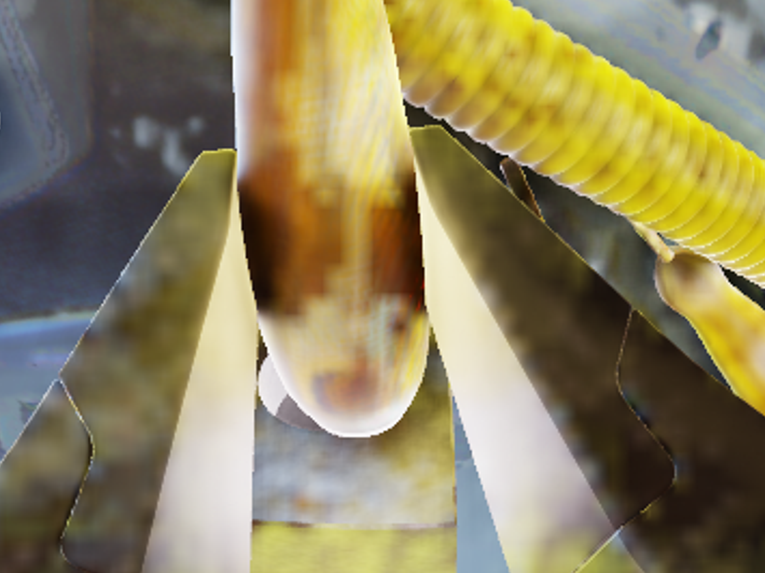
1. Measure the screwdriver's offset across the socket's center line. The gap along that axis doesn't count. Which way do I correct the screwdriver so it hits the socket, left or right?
left
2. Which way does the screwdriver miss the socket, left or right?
right
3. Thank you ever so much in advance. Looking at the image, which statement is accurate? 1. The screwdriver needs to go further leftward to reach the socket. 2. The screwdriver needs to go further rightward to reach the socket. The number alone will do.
1
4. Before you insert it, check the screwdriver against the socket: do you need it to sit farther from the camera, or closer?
Farther
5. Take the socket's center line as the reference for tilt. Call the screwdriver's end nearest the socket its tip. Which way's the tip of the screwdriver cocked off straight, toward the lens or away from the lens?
Toward
